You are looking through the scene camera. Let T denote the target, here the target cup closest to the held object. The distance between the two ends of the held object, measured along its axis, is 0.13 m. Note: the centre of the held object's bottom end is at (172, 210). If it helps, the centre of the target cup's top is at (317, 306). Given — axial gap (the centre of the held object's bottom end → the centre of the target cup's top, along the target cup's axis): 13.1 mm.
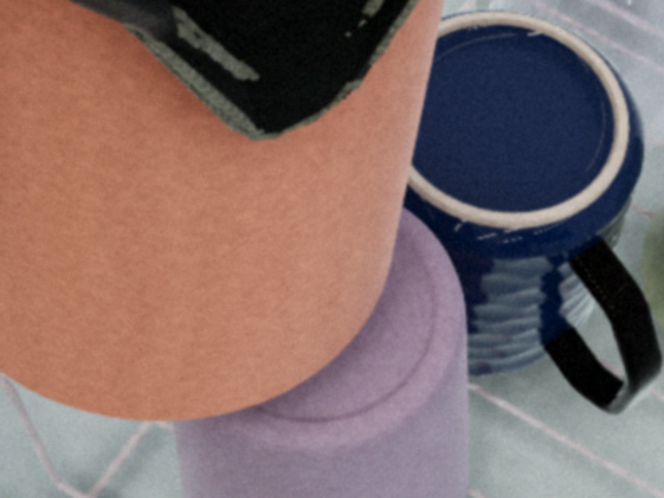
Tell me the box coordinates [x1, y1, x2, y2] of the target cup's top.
[167, 180, 461, 447]
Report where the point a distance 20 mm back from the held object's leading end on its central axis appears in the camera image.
(174, 153)
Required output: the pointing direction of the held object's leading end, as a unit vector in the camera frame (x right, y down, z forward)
[-0.30, 0.49, 0.82]
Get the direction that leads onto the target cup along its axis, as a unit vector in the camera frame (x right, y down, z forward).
[-0.15, 0.45, 0.88]
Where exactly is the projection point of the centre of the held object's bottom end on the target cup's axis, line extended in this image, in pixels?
(315, 279)
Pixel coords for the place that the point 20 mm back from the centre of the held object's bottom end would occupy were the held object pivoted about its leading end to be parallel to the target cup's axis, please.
(156, 158)
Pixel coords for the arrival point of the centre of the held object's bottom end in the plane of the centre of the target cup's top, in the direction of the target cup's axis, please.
(181, 240)
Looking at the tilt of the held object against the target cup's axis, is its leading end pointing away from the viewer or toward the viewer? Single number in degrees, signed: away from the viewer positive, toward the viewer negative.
-1
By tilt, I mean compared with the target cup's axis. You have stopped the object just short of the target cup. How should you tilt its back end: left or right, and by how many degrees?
Left, 9°
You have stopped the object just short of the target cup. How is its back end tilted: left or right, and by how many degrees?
Right, 9°
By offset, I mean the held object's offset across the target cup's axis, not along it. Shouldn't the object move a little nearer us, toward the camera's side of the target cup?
Yes
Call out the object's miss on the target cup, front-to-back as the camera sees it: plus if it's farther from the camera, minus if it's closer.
+20.6 mm
